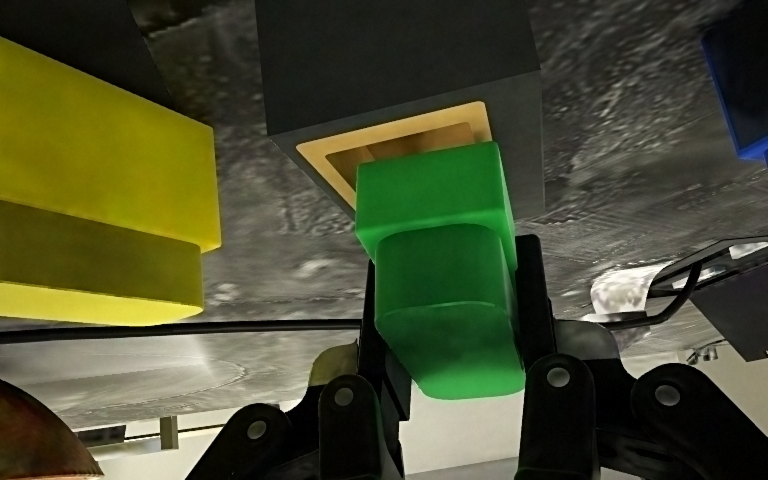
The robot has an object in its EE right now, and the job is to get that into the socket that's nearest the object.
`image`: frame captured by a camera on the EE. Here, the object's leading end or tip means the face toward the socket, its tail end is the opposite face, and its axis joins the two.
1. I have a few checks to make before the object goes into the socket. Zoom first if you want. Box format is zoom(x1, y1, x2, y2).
zoom(230, 30, 650, 450)
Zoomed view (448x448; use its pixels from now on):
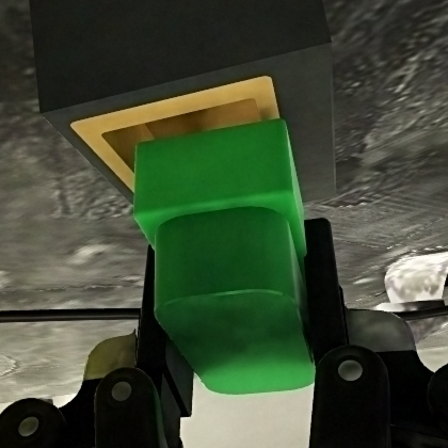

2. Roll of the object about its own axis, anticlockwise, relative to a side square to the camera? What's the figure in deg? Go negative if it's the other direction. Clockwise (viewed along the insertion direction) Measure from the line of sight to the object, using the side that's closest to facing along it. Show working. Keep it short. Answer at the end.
Across its leading end, its midline runs from (172, 218) to (301, 200)
Square to the camera, that would run from (171, 213) to (302, 205)
So it's rolled about 9° anticlockwise
Answer: 9

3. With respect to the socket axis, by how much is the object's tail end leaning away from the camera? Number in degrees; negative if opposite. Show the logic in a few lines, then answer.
If it were straight, the object would be seen about 73° from end-on
It's seen about 58° from end-on
Its tail end leans 73 - 58 = 15° nearer to the camera, so its leading end points further from the camera
Answer: -15

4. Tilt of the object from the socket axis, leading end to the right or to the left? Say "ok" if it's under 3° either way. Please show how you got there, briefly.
Leading end at (236, 209)
30 mm back along its center line: (243, 326)
If it were straight, that would be at (258, 334)
The difference has a component of 13.8 px to the left
At about 4.52 px/mm, that's 13.8 / 4.52 = 3.1 mm
Its tail end leans asin(3.1 / 30) = 6° that way, so its leading end points to the right
Answer: Right

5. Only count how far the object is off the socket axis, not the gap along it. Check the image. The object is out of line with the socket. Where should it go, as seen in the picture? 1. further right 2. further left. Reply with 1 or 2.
2

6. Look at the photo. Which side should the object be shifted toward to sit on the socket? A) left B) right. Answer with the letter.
A

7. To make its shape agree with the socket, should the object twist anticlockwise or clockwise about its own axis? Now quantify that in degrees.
1° clockwise

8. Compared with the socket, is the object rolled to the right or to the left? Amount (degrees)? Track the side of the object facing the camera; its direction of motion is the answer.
1° left

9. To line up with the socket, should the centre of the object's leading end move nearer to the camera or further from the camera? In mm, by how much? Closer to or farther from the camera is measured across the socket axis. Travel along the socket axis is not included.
2.2 mm nearer

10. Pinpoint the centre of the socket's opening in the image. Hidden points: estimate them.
(204, 167)

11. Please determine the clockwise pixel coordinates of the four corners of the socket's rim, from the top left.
(99, 133), (254, 97), (281, 192), (171, 215)

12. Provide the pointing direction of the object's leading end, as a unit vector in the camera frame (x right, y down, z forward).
[0.00, -0.86, 0.52]

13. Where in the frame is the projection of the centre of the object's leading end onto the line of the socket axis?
(211, 211)

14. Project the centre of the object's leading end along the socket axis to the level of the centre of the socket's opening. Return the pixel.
(228, 166)

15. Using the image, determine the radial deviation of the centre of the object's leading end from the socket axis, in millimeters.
6.1
